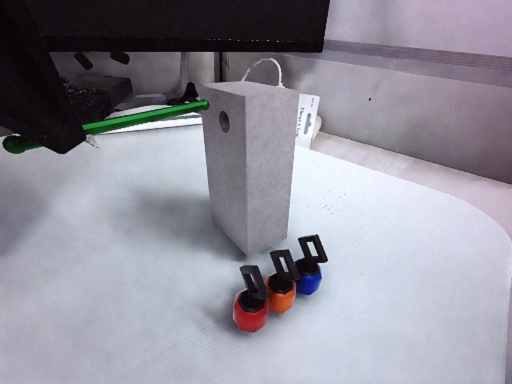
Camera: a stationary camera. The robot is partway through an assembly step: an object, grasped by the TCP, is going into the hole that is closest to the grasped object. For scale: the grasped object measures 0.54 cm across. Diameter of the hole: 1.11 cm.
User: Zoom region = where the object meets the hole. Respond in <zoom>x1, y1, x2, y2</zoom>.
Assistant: <zoom>140, 40, 260, 160</zoom>
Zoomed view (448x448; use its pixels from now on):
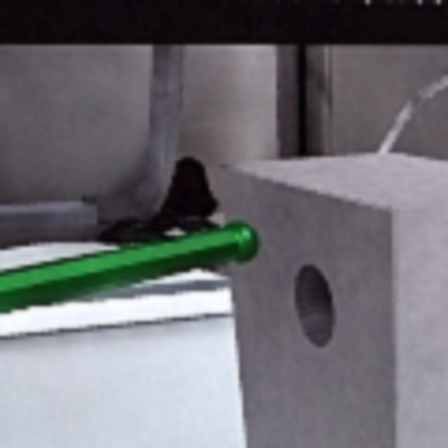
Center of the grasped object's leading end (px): [254, 239]
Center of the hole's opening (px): [314, 306]
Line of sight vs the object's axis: 49°
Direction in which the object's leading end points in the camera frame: [0.62, -0.39, 0.68]
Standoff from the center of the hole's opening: 6 mm
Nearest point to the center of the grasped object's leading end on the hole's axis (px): [273, 312]
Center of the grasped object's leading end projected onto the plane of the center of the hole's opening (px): [296, 234]
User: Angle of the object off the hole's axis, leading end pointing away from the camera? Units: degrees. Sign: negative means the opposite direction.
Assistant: 16
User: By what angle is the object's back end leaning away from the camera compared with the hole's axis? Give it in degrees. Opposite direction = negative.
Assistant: -16
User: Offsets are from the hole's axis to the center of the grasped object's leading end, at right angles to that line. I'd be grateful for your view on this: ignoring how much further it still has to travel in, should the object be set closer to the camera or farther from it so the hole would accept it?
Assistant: closer
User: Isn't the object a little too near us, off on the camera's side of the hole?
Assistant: No
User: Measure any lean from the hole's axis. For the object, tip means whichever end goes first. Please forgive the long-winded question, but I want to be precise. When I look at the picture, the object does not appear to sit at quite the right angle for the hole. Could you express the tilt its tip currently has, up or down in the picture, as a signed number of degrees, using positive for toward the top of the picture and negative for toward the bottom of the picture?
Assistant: +5°
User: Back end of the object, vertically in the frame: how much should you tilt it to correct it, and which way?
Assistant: 5°, up
